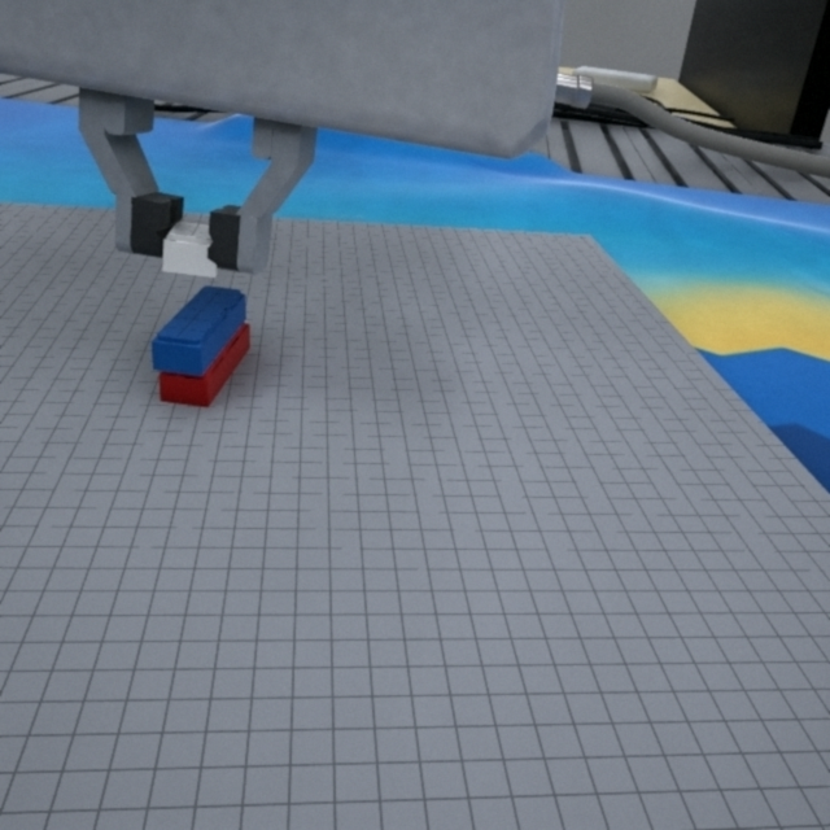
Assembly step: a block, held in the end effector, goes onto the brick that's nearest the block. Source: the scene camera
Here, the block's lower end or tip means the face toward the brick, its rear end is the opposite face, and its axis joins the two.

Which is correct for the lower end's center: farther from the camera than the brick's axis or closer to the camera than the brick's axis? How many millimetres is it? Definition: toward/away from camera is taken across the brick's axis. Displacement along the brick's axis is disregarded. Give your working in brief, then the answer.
Lower end at (193, 266), brick at (201, 310)
Gap along the axis ≈ 16.0 mm
Pushed straight on, it lands at (195, 313)
Its miss has a component of 3.0 px closer to the camera
Scale that way ≈ 1.17 px/mm
Offset = 3.0 / 1.17 = 2.6 mm
=> 2.6 mm closer
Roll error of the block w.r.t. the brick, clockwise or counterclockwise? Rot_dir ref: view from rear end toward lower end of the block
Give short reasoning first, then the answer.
Across its lower end, its midline runs from (167, 262) to (218, 269)
Matched to the brick, that would run from (169, 261) to (217, 270)
So it's rolled about 13° counterclockwise
=> Counterclockwise
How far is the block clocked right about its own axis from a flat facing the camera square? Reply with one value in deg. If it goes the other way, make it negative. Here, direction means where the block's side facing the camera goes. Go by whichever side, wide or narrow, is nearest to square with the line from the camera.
-6
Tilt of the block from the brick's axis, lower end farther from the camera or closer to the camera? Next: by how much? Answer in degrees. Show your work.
If it were straight, the block would be seen about 71° from end-on
It's seen about 77° from end-on
Its rear end leans 77 - 71 = 6° farther from the camera, so its lower end points closer to the camera
=> 6 deg closer
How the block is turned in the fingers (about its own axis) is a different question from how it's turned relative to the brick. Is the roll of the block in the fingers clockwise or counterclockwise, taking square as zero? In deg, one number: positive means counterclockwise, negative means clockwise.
14
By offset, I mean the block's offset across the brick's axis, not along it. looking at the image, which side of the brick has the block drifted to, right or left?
left
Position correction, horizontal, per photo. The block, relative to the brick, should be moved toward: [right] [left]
Right
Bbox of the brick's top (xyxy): [154, 284, 242, 340]
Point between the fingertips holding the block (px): (193, 264)
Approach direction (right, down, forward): [-0.09, 0.87, 0.48]
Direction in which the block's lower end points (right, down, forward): [-0.15, 0.92, 0.36]
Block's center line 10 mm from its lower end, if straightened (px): (192, 235)
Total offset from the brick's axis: 3.2 mm
